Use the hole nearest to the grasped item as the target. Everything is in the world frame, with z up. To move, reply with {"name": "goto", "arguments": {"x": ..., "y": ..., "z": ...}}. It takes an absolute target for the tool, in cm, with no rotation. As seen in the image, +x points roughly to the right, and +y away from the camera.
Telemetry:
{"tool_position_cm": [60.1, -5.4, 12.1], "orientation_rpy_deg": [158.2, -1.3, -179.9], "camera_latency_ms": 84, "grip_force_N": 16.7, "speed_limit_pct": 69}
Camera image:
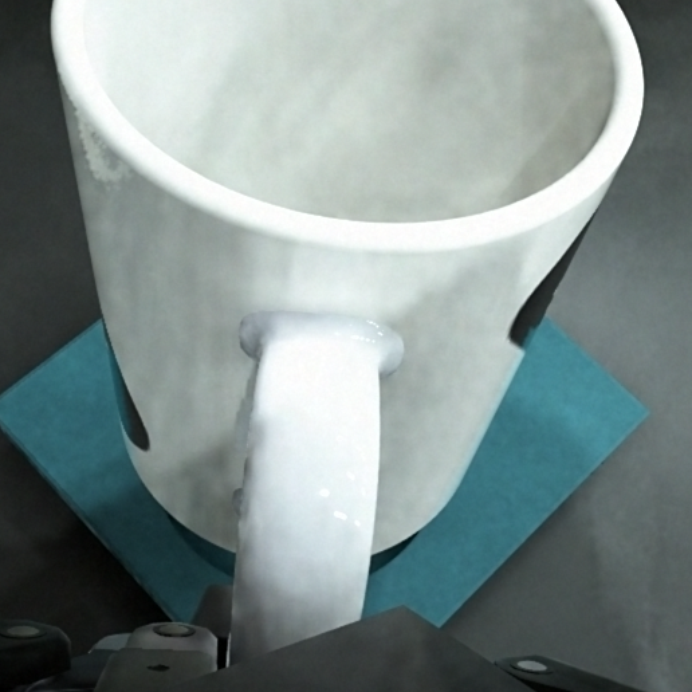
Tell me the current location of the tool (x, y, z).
[60.1, -5.4, 12.1]
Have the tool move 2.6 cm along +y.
{"name": "goto", "arguments": {"x": 60.1, "y": -2.8, "z": 12.1}}
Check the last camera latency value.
84 ms
